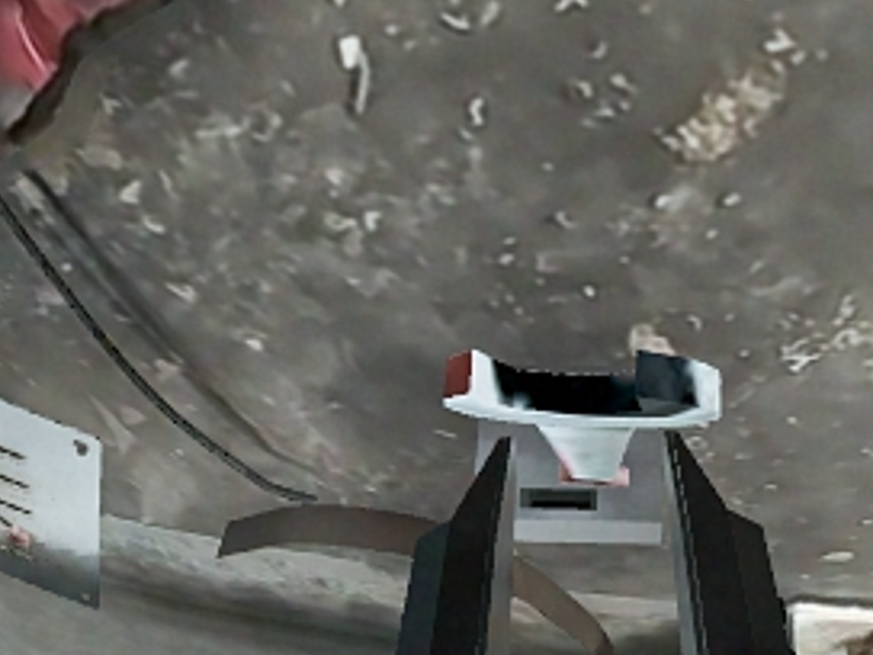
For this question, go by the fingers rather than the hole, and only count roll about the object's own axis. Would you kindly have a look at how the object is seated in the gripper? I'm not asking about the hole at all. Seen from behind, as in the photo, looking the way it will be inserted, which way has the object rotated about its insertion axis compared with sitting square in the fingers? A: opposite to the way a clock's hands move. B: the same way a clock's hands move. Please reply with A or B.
B
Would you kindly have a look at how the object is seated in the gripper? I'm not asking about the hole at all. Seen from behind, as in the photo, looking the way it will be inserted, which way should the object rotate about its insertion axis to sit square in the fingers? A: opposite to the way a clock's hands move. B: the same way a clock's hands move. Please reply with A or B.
A
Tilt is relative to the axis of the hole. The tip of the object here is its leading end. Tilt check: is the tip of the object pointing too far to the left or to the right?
left
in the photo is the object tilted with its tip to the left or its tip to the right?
left
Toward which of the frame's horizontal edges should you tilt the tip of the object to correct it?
Toward the bottom edge
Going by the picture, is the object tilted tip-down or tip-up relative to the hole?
tip-up
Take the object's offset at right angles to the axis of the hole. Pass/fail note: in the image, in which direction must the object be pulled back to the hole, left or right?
Left
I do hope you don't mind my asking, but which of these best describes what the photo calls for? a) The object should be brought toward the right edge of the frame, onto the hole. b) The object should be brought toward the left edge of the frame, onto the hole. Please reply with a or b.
b
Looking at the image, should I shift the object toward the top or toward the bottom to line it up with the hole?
Shift it toward the bottom of the image.
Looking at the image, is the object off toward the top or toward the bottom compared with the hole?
It's off toward the top of the image.
